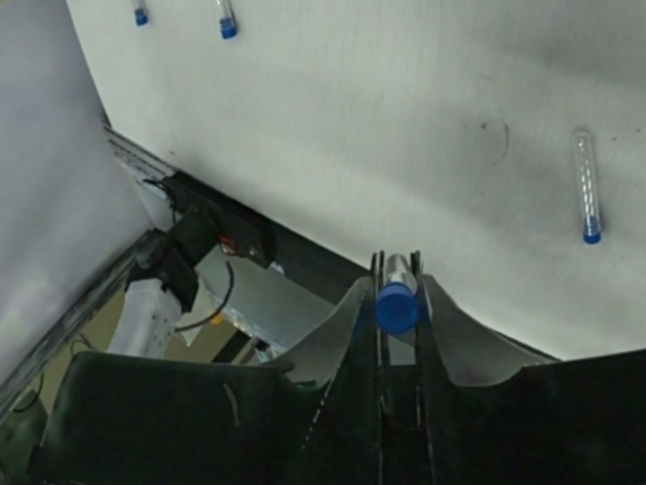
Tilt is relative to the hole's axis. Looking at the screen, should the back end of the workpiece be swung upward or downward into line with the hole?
upward
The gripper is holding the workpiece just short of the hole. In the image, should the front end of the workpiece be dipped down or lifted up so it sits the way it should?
down
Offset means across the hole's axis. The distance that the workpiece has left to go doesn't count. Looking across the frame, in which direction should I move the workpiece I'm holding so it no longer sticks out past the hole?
To the right.
